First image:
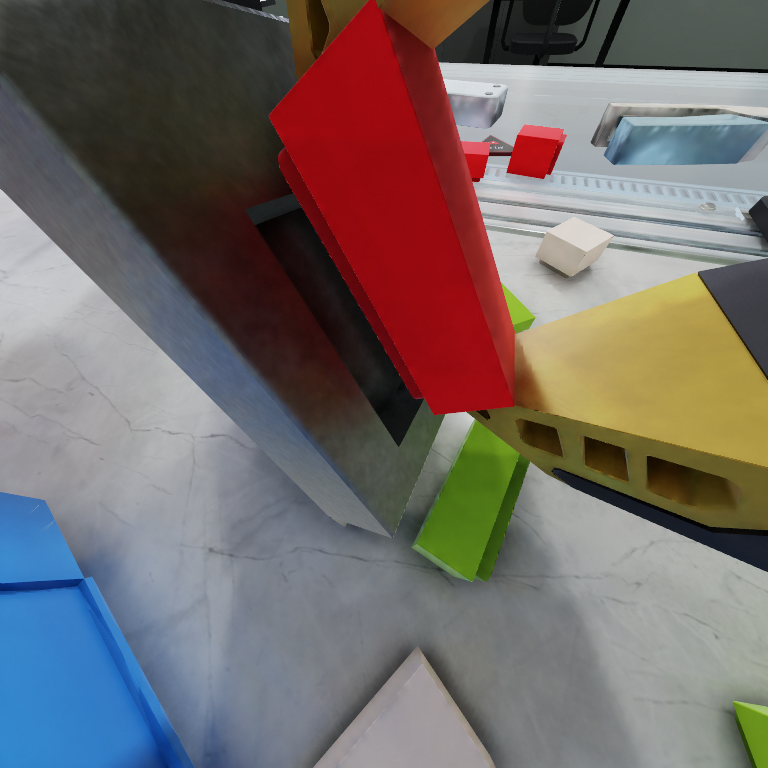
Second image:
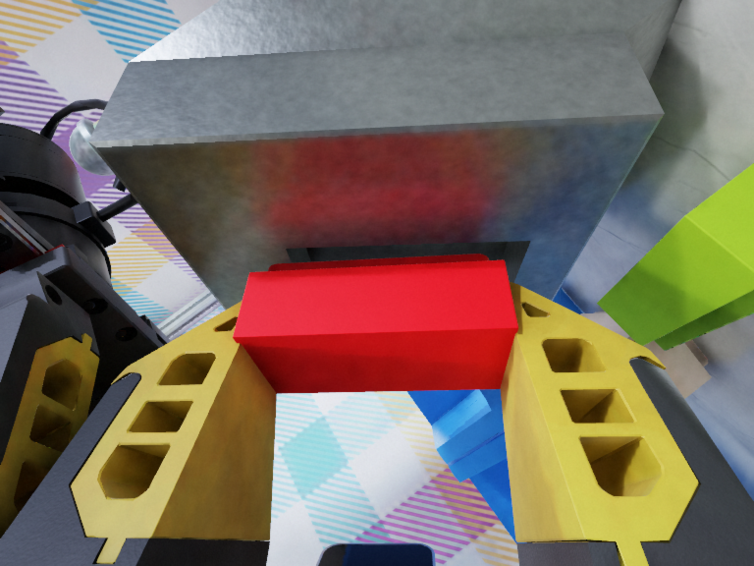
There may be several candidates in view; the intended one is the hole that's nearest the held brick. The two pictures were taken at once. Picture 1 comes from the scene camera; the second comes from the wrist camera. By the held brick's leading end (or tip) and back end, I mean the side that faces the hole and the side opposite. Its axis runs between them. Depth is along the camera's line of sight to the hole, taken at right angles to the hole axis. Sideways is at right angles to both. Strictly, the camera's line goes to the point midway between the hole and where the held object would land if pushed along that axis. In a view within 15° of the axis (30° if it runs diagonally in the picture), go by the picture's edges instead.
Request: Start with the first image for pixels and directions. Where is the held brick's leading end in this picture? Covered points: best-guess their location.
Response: [380, 284]
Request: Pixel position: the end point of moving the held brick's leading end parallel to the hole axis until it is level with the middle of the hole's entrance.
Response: [363, 290]
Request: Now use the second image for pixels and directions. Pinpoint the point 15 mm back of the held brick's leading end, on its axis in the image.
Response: [378, 334]
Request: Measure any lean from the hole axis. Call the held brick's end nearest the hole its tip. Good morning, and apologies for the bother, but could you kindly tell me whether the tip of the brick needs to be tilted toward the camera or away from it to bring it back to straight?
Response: Toward
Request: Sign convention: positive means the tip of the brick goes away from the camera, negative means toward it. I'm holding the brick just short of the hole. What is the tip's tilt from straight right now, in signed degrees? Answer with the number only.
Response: 7
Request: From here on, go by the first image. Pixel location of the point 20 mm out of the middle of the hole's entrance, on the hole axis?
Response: [439, 301]
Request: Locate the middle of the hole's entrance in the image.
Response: [372, 321]
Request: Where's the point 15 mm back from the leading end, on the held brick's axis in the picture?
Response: [436, 259]
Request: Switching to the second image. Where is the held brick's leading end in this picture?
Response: [379, 288]
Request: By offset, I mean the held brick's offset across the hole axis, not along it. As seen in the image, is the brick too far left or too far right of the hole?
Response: Too far left
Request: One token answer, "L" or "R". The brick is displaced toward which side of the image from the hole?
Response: L
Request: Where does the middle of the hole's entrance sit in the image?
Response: [406, 276]
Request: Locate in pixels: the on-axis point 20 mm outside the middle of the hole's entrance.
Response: [408, 339]
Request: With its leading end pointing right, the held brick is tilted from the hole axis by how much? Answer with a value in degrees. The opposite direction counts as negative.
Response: 1
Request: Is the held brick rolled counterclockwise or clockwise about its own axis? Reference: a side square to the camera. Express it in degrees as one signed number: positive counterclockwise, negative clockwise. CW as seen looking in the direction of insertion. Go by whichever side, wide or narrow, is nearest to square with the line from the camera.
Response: 6
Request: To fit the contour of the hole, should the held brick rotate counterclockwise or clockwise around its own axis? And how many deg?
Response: 2 degrees clockwise
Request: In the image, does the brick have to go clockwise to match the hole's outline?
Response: Yes.
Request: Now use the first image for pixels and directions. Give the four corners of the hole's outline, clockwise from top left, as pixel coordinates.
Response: [244, 209], [341, 177], [435, 376], [398, 447]
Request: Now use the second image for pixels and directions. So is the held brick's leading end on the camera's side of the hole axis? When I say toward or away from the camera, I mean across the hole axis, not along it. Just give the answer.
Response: Yes
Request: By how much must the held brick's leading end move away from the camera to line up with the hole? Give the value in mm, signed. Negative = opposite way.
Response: 2.7
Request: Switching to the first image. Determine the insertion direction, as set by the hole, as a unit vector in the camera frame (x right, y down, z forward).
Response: [-0.78, 0.08, 0.62]
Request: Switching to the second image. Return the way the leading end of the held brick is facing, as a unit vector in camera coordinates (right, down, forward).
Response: [0.02, -0.79, 0.61]
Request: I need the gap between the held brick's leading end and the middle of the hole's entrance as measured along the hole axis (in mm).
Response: 5.6
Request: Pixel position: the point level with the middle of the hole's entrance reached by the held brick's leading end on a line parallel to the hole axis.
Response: [380, 271]
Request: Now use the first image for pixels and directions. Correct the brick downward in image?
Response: Yes
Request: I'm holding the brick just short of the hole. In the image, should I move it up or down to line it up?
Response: down
